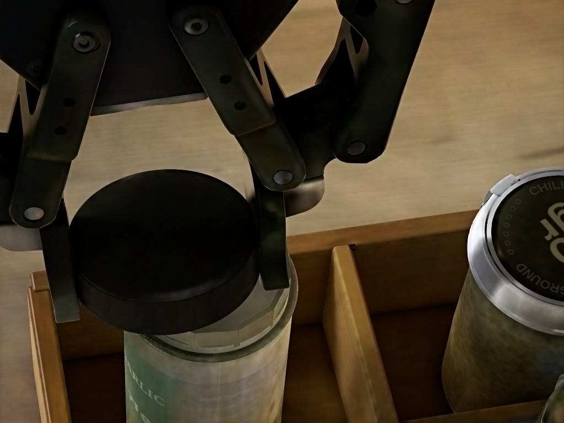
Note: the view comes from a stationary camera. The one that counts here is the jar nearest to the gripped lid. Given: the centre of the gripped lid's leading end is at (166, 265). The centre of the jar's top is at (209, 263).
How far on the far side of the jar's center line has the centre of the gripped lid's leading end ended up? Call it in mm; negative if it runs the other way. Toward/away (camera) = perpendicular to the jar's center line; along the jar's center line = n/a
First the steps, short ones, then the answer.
Leading end at (166, 265), jar at (209, 263)
Gap along the axis ≈ 6.0 mm
Pushed straight on, it lands at (166, 278)
Its miss has a component of 15.2 px toward the camera
Scale that way ≈ 3.13 px/mm
Offset = 15.2 / 3.13 = 4.9 mm
=> -4.9
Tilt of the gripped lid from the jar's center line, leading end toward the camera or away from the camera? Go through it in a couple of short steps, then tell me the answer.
If it were straight, the gripped lid would be seen about 34° from end-on
It's seen about 45° from end-on
Its back end leans 45 - 34 = 11° away from the camera, so its leading end points toward the camera
=> toward
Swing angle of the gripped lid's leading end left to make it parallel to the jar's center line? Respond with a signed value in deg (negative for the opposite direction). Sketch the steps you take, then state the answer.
Leading end at (166, 265)
10 mm back along its center line: (163, 238)
If it were straight, that would be at (166, 244)
The difference has a component of 3.3 px left
At about 3.85 px/mm, that's 3.3 / 3.85 = 0.9 mm
Its back end leans asin(0.9 / 10) = 5° that way, so its leading end points right
=> 5
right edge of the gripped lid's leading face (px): (261, 261)
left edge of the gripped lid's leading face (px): (71, 269)
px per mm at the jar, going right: 3.7
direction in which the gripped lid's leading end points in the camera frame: [0.04, 0.72, 0.69]
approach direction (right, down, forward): [-0.05, 0.58, 0.82]
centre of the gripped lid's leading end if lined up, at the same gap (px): (209, 251)
